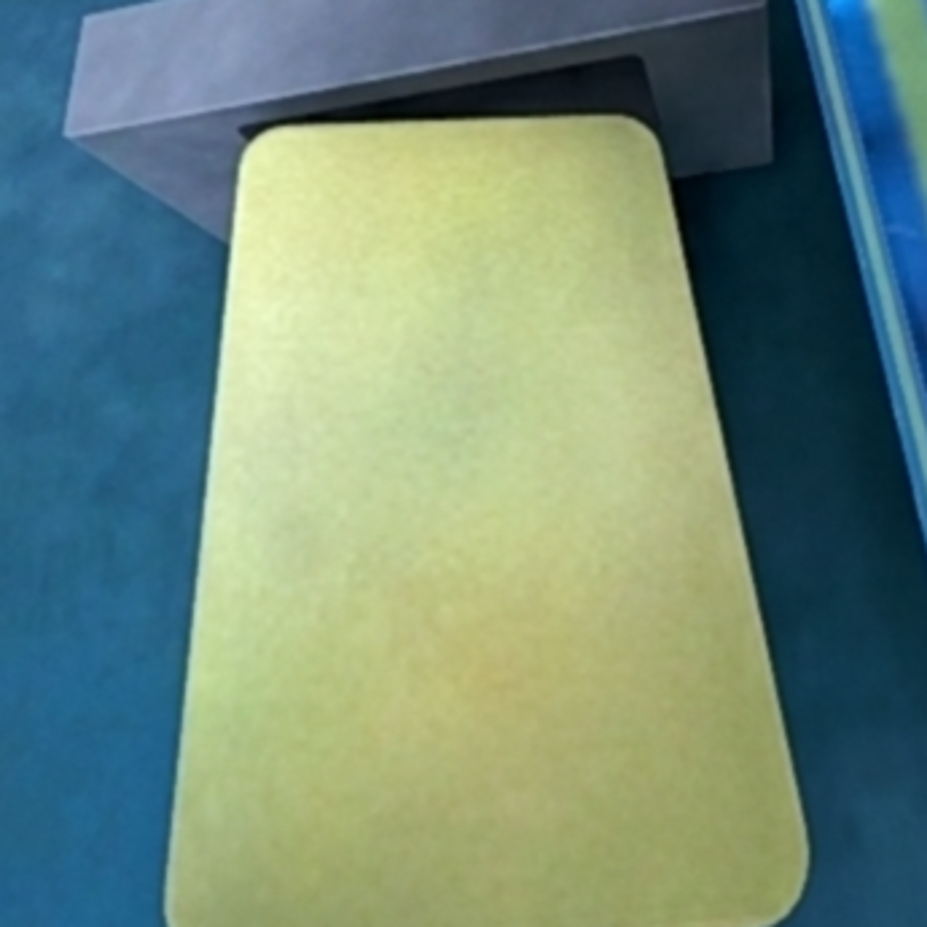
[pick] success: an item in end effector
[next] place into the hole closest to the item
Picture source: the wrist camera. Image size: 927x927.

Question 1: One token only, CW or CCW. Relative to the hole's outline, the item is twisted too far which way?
CW

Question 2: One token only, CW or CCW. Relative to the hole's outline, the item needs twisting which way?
CCW

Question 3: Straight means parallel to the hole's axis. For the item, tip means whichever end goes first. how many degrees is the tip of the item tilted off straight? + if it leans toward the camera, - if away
-8°
